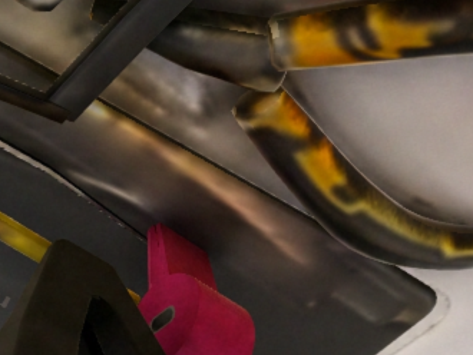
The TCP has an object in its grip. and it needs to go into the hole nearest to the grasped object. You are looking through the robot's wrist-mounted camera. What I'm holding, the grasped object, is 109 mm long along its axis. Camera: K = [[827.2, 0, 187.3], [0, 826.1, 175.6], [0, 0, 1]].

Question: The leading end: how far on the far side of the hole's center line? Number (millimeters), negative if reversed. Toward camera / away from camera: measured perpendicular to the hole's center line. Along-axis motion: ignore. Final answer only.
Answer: 0.0
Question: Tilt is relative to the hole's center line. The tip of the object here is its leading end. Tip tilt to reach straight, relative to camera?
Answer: 3° away from the camera.
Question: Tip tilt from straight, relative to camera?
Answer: 3° toward the camera.
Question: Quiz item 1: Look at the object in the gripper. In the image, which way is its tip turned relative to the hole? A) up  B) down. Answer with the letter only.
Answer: B
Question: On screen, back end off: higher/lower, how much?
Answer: Higher, 2°
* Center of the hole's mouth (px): (162, 319)
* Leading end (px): (133, 305)
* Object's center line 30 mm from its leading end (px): (16, 233)
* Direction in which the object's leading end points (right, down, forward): [0.71, 0.53, 0.47]
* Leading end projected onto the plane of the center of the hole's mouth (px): (161, 321)
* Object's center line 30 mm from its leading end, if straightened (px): (16, 239)
